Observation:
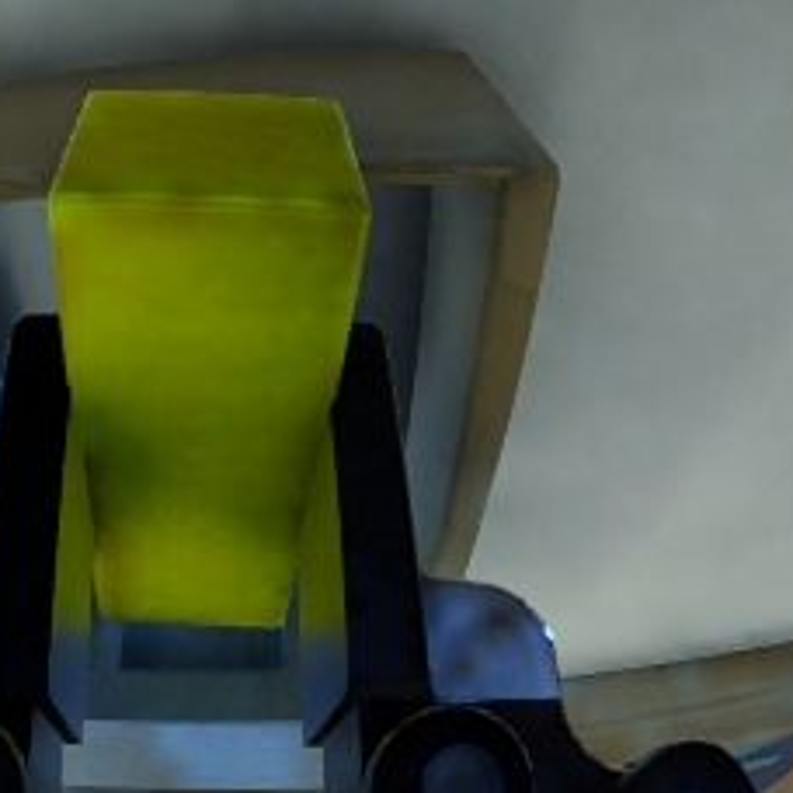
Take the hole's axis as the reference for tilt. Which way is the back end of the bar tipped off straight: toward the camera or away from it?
The back end is tipped toward the camera.
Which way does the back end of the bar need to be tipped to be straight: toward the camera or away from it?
The back end needs to be tipped away from the camera.
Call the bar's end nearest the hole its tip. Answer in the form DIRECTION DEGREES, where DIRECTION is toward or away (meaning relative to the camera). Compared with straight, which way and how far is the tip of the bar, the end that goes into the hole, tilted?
away 2
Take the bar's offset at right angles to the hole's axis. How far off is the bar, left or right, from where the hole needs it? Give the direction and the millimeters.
0.9 mm right
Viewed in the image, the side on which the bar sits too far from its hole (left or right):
Right
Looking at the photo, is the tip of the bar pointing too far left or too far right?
It's pointing too far left.
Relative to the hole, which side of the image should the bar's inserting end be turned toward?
Right
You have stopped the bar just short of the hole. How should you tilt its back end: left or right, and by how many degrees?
Left, 6°
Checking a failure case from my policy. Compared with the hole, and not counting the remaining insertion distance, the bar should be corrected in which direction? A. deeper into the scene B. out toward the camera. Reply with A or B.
A
